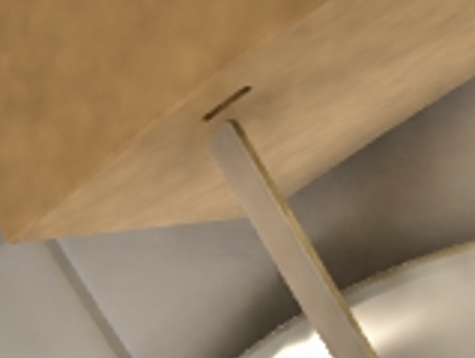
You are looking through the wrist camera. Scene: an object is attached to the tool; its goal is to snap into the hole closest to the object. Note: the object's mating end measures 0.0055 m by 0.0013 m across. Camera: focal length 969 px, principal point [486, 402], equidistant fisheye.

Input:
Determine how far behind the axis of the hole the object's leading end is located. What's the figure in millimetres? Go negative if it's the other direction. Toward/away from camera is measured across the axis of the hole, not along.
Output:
5.2
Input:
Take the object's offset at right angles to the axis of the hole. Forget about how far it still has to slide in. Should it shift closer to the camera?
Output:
Yes
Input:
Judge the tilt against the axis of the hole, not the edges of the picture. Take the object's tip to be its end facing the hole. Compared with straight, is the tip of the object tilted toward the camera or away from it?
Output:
The tip is tilted 6° away from the camera.
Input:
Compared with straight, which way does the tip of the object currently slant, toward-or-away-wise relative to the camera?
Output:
Away from the camera
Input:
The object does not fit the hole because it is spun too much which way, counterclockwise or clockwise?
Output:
counterclockwise
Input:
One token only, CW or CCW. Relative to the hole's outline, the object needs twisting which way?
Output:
CW
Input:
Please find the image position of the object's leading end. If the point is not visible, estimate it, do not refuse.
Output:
[220, 131]
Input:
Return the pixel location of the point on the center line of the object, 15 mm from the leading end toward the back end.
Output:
[285, 242]
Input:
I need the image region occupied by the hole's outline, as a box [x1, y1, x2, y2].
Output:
[197, 85, 253, 122]
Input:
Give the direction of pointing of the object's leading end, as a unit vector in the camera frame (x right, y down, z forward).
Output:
[-0.52, -0.86, 0.01]
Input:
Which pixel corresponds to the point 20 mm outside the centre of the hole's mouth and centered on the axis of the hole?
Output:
[319, 263]
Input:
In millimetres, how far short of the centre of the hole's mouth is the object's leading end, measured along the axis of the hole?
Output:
0.9 mm
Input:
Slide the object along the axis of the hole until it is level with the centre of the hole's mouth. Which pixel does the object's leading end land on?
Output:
[217, 124]
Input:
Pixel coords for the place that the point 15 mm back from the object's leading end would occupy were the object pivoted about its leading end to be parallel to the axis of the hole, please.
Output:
[287, 245]
